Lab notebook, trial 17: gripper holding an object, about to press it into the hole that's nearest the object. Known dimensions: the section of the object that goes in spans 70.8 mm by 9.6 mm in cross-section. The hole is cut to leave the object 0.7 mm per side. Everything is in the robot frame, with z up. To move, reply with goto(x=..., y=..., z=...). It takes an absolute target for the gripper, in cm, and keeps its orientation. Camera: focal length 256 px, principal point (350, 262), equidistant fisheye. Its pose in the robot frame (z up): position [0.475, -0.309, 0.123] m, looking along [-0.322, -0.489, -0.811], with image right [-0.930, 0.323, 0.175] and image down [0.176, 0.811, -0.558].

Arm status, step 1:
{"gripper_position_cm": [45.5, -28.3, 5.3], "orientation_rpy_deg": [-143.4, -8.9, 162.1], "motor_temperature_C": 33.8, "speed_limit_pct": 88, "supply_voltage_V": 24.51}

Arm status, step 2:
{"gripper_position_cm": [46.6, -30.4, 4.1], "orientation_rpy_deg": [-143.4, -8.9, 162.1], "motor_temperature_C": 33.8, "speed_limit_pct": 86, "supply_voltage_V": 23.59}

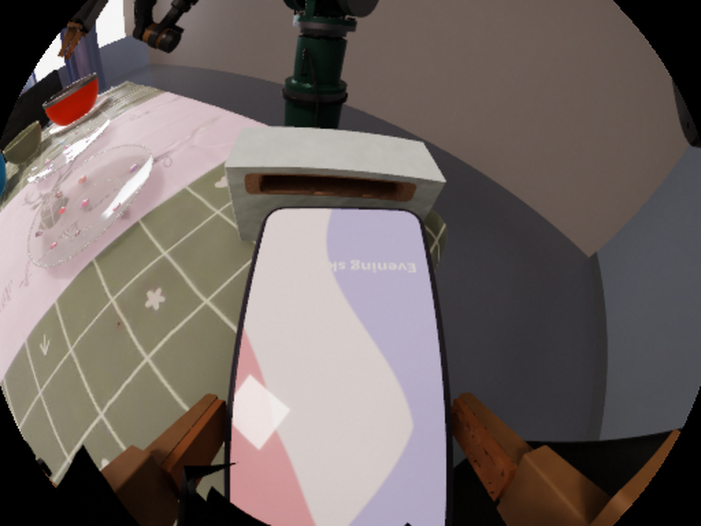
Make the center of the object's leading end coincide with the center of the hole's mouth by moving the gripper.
goto(x=46.6, y=-32.1, z=4.2)
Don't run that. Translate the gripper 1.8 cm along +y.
goto(x=46.6, y=-28.6, z=4.1)
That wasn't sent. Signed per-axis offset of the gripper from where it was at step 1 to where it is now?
[1.1, -2.1, -1.2]
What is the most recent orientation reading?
[-143.4, -8.9, 162.1]
